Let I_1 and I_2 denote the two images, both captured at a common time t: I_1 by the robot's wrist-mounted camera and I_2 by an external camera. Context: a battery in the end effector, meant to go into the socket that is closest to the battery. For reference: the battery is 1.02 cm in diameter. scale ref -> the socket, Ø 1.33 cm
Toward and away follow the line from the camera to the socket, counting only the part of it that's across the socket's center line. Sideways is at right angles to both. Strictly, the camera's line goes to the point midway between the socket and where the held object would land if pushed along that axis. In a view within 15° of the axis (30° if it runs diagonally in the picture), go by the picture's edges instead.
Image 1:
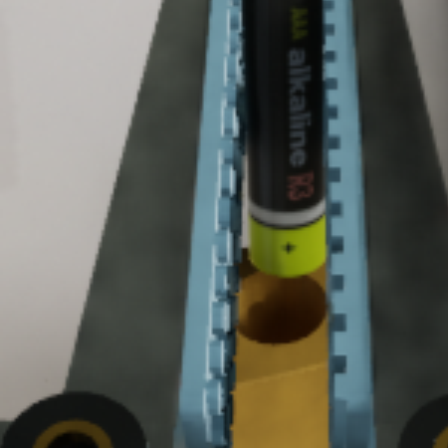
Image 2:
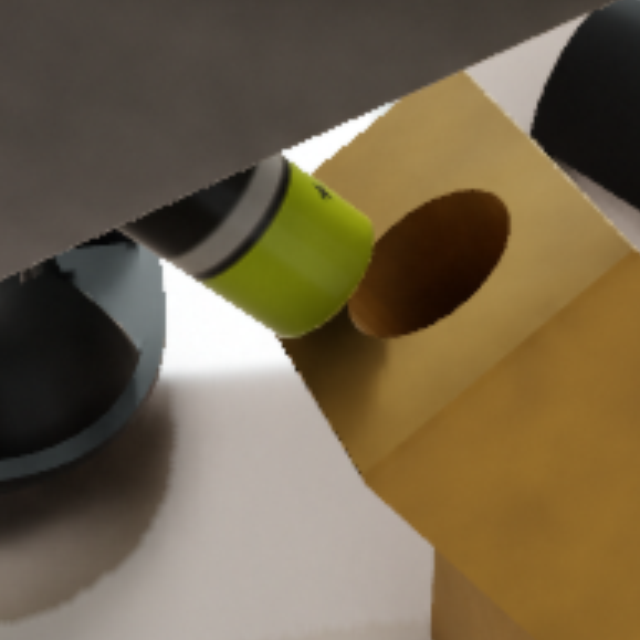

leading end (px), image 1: x=288, y=263
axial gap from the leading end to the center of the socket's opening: 1 mm
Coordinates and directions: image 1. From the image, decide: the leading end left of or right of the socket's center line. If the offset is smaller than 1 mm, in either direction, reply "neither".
right
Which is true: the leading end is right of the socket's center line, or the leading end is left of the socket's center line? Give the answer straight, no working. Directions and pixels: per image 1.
right
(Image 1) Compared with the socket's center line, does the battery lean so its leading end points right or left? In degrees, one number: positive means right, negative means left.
-2
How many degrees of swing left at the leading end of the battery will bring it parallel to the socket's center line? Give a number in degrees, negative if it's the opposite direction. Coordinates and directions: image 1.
-2
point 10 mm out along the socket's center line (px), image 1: x=273, y=252
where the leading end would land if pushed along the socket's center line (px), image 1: x=288, y=268
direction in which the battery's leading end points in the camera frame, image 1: [0.04, 0.87, 0.49]
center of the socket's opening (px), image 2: x=428, y=261
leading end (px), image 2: x=338, y=287
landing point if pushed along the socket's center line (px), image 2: x=347, y=296
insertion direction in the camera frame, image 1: [0.08, 0.77, 0.64]
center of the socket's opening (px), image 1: x=277, y=305
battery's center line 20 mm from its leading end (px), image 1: x=285, y=133
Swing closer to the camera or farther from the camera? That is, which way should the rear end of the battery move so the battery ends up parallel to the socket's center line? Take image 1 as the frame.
closer
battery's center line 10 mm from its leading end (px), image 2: x=224, y=207
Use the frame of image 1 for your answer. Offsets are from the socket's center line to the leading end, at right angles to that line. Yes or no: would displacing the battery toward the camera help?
Yes
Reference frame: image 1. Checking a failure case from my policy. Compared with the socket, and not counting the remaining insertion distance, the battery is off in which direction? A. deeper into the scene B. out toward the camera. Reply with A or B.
A
